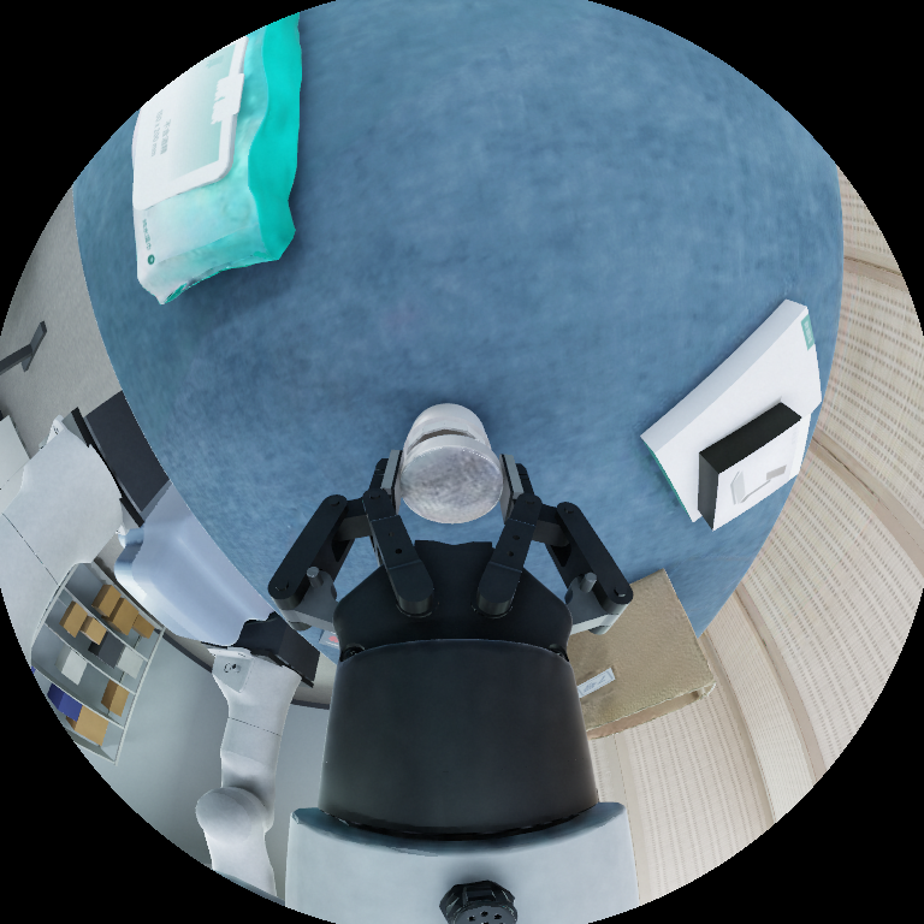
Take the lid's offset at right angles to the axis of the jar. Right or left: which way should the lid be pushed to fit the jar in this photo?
It should be pushed to the left.
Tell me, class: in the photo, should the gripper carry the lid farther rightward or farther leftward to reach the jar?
It should carry it farther leftward.
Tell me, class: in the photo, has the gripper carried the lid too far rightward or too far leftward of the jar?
It has carried it too far rightward.
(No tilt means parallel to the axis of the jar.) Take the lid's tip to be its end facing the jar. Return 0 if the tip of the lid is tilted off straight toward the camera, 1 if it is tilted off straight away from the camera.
0
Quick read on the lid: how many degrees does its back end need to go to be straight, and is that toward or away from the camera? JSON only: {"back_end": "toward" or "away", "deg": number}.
{"back_end": "toward", "deg": 4}
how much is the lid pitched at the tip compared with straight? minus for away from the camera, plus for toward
+4°
